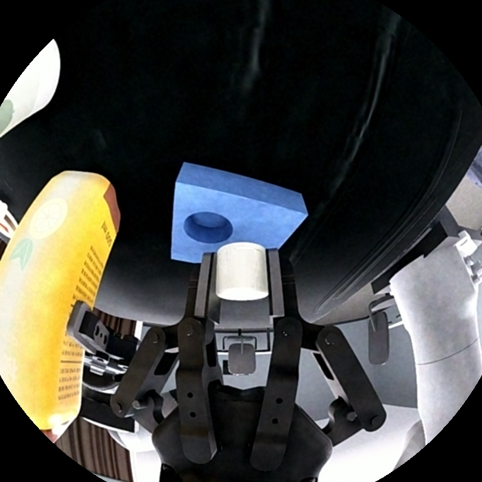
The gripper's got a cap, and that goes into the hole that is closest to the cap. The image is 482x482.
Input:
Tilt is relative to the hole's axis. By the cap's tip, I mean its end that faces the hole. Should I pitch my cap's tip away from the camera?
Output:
Yes.

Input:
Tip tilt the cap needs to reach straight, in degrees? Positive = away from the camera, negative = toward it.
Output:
+7.4°

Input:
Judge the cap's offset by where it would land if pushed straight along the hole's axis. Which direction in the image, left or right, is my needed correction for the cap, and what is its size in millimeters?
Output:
Left, 21.9 mm
